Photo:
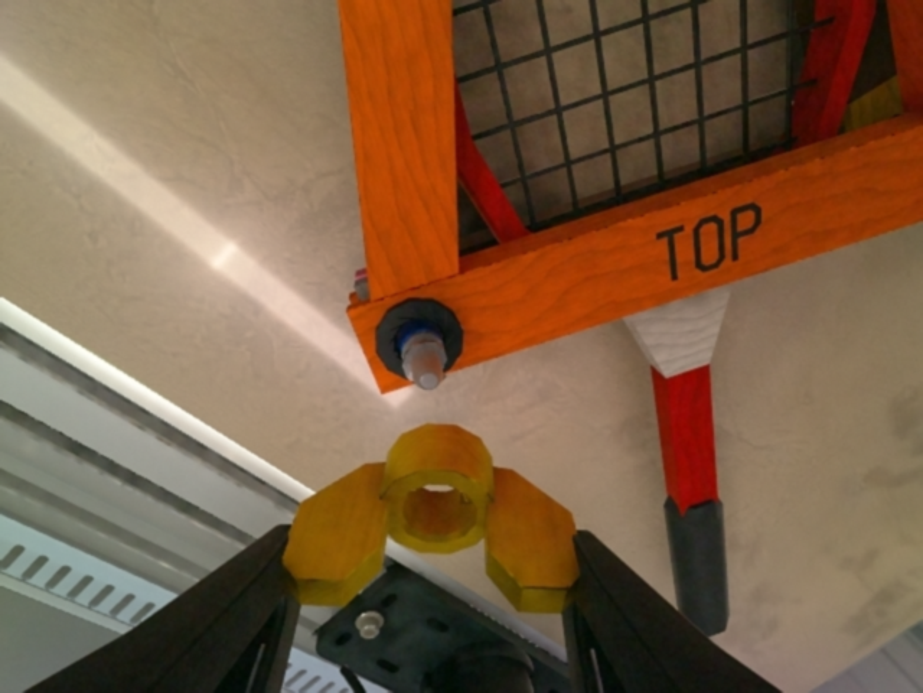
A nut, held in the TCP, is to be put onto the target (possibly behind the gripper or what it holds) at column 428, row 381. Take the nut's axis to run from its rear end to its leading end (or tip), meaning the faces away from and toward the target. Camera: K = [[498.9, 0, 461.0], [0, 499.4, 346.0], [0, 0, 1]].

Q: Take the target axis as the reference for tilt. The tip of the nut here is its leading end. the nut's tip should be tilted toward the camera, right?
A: no
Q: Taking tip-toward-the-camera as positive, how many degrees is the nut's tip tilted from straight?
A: 2 degrees
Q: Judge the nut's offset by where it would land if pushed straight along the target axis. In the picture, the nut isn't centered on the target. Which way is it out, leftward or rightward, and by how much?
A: Leftward, 1.3 mm
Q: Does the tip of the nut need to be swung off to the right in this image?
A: No.
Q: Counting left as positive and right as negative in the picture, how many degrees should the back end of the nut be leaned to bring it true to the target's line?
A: -9°
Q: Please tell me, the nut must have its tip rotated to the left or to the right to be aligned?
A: To the left.
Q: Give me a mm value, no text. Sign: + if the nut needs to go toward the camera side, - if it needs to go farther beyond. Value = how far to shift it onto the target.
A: 6.2
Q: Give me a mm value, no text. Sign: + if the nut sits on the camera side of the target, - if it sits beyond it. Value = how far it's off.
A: -6.2
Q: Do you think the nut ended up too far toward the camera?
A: No
